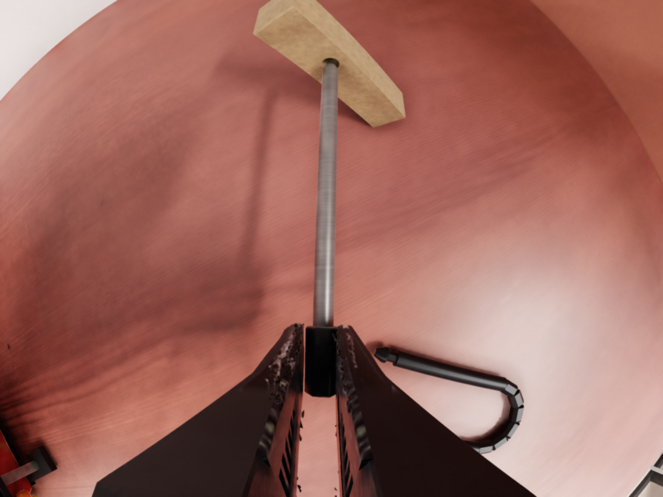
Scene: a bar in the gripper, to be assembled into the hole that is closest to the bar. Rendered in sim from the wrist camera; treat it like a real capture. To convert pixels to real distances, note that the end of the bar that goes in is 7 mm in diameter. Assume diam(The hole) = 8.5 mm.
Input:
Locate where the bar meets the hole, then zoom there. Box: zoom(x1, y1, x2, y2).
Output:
zoom(260, 30, 360, 130)
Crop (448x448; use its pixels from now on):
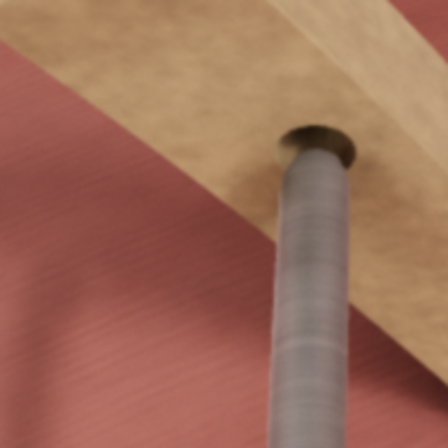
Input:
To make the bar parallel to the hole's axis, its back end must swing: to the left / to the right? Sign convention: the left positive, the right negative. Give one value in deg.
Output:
-1
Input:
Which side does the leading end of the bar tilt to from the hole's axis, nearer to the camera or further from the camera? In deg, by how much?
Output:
1° further
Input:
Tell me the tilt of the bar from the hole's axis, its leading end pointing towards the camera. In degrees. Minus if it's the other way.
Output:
-1
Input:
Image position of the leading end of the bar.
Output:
(316, 164)
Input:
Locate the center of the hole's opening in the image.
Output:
(315, 152)
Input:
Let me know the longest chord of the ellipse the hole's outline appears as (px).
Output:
83
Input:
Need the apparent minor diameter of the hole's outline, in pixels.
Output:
54
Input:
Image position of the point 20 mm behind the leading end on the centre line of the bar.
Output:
(311, 310)
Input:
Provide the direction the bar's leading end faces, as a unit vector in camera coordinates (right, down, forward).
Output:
[0.02, -0.98, 0.18]
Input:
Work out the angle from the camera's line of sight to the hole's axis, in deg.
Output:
46
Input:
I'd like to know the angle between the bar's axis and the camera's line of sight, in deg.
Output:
45
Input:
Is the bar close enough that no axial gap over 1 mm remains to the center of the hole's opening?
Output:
No
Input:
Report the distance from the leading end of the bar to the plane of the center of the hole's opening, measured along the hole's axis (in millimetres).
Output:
3
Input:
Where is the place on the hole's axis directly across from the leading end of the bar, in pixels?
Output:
(315, 175)
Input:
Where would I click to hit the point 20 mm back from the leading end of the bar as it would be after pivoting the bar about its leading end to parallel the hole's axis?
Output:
(315, 313)
